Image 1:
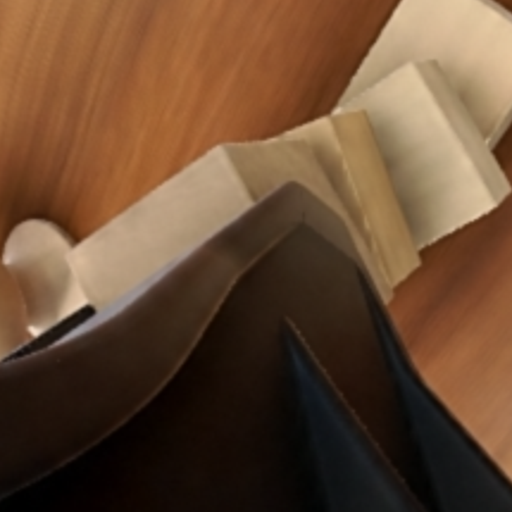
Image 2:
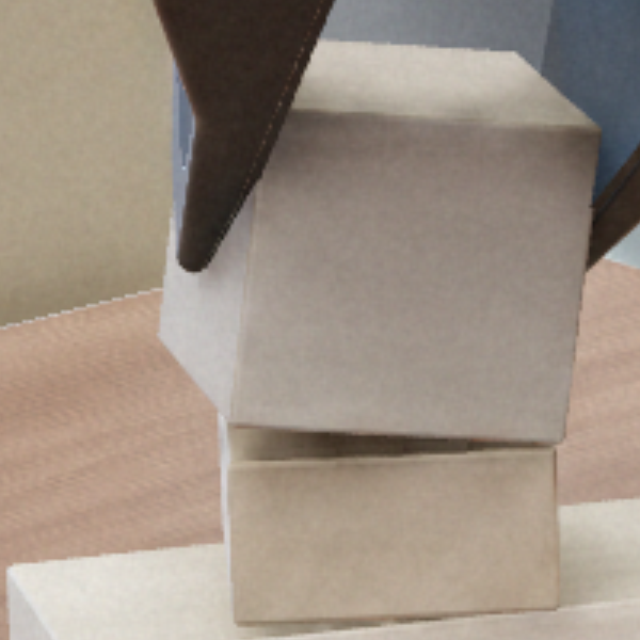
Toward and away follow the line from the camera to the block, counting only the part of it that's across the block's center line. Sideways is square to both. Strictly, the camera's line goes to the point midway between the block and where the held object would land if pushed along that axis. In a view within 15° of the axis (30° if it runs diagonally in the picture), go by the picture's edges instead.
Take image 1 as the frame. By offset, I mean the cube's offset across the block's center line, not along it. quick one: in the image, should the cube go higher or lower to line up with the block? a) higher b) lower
a
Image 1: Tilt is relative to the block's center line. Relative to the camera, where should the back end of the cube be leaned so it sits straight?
Away from the camera
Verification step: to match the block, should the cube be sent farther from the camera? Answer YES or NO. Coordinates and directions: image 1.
NO
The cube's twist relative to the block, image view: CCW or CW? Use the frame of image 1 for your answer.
CCW
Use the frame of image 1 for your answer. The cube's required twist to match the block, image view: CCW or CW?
CW
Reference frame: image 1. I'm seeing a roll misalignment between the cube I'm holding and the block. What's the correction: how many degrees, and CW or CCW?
11° CW
